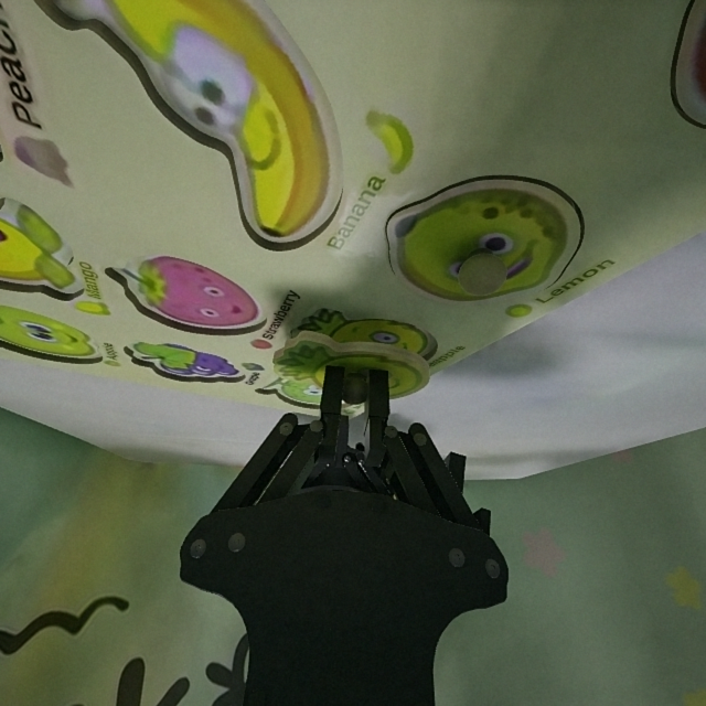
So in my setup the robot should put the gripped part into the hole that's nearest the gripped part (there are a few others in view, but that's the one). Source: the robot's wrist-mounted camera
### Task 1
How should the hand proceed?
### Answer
Move the gripped part 4.7 mm right and 5.5 mm to the far side. Then guide it straight in.
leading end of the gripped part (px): (352, 366)
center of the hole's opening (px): (364, 346)
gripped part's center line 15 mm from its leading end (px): (349, 401)
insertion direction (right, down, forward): [0.05, -0.89, 0.45]
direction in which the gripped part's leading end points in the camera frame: [0.06, -0.89, 0.46]
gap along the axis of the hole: 12.9 mm
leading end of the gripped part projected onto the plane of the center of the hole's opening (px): (353, 339)
